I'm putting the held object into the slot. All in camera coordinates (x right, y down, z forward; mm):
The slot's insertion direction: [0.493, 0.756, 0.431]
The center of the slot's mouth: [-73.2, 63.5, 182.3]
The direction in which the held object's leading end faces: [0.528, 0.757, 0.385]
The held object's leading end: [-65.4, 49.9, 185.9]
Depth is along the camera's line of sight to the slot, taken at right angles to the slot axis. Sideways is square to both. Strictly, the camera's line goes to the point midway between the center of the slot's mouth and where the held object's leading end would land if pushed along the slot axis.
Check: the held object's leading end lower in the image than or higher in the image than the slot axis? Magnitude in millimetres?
15.3 mm higher

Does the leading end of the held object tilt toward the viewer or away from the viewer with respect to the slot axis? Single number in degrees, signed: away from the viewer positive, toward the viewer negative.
-3

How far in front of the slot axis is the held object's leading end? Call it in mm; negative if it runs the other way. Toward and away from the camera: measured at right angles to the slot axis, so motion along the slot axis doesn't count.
1.2
